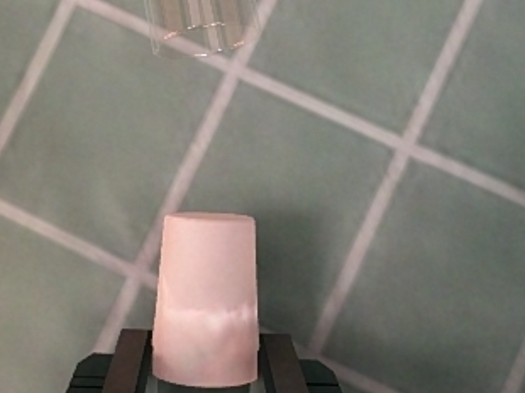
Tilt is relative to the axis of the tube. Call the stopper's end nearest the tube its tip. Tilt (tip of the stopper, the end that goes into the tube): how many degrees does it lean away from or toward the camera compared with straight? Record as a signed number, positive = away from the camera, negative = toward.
-7°
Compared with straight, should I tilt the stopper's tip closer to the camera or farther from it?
Farther from the camera.
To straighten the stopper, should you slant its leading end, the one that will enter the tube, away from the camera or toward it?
away
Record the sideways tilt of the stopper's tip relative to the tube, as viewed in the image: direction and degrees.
Right, 12°
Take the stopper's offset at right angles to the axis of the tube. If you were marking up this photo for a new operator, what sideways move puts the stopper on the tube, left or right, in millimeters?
Right, 5.0 mm
